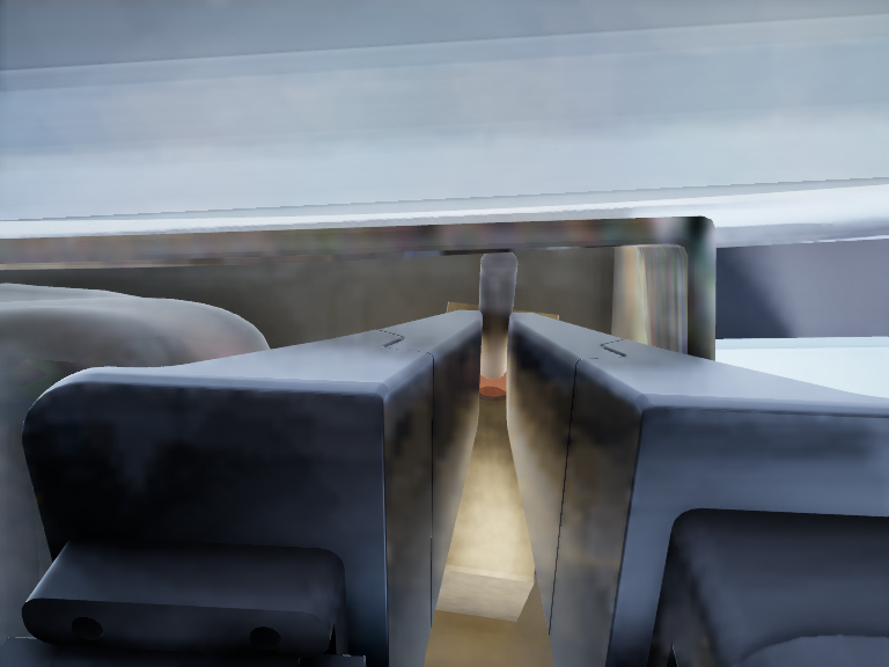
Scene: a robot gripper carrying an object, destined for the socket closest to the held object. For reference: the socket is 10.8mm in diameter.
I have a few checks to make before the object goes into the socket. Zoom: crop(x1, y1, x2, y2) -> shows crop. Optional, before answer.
crop(410, 290, 570, 450)
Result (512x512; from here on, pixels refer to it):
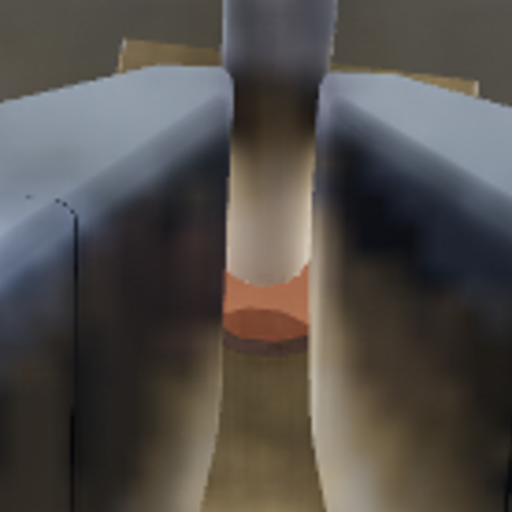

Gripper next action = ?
Tilt the object's rear end 4° toward the viewer, pivoting on its leading end. Then slide it straight in.

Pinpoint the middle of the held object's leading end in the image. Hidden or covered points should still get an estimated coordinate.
x=263, y=248

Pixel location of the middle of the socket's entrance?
x=269, y=255

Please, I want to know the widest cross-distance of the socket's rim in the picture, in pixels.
189

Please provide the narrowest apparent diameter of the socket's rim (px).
167

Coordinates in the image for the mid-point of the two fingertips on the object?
x=284, y=139

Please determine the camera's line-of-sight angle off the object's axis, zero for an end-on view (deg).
29

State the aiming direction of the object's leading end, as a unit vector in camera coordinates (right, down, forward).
[0.02, 0.52, 0.85]

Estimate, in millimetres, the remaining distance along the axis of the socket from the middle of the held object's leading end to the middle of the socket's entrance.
2.1 mm

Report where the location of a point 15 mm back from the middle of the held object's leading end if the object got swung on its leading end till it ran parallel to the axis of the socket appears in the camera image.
x=275, y=125

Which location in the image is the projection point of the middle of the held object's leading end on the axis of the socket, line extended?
x=270, y=239

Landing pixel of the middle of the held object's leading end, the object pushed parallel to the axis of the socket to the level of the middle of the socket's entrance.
x=261, y=263
